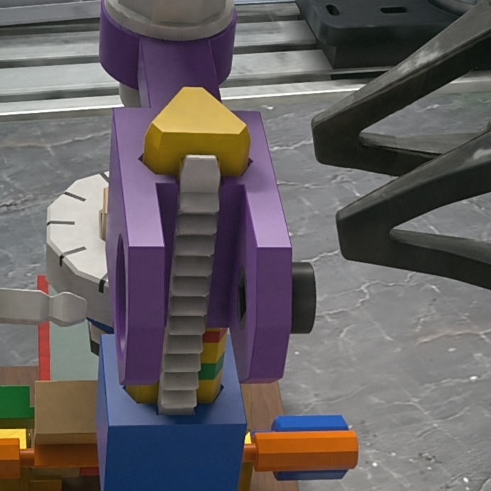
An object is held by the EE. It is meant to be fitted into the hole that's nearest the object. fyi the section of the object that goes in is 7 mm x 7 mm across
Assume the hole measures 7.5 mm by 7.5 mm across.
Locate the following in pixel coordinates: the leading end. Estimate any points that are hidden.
(85, 311)
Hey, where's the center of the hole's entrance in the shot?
(242, 297)
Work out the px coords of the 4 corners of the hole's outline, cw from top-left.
(243, 276), (245, 308), (240, 318), (238, 287)
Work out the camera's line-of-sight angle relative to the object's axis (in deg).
86 degrees
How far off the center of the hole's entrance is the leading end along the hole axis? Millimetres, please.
36 mm
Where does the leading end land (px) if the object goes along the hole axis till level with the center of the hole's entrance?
(239, 310)
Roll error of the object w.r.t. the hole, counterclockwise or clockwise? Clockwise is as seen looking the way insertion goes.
clockwise
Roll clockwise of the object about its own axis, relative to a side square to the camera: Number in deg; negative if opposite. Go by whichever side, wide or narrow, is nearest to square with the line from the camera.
-10
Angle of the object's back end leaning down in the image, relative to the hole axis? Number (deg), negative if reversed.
-4
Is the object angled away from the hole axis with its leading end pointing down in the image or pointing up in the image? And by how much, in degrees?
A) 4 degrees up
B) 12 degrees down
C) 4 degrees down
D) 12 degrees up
C
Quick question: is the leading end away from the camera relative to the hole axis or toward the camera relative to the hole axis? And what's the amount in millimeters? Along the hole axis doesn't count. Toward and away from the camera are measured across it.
away, 4 mm
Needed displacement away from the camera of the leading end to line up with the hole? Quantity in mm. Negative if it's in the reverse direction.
-4
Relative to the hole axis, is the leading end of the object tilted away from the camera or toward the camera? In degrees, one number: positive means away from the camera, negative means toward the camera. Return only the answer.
0
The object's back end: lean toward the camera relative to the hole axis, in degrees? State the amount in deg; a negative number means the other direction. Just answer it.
0
